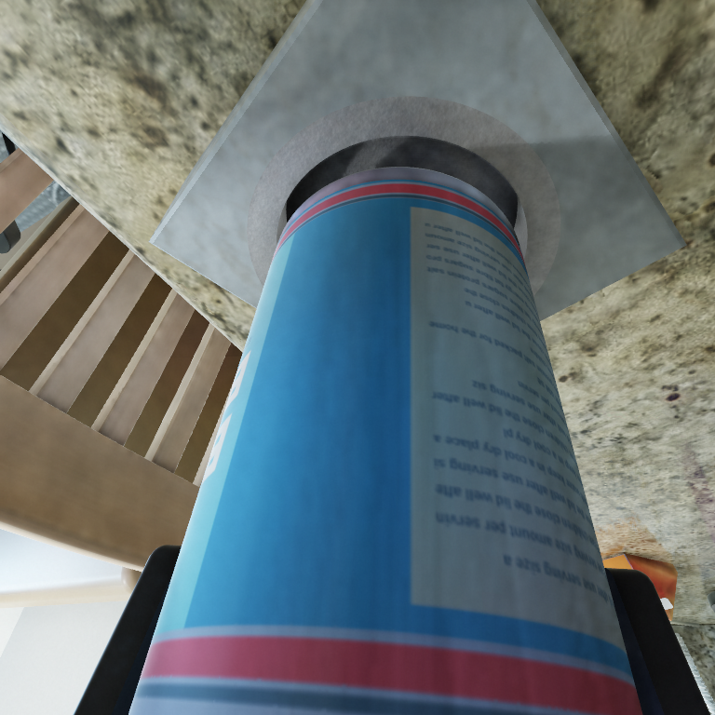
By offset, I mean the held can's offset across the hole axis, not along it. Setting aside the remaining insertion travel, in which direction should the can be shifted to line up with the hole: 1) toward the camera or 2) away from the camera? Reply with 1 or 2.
1
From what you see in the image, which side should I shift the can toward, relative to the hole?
The right
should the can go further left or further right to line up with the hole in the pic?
further right
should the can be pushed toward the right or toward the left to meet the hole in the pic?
toward the right
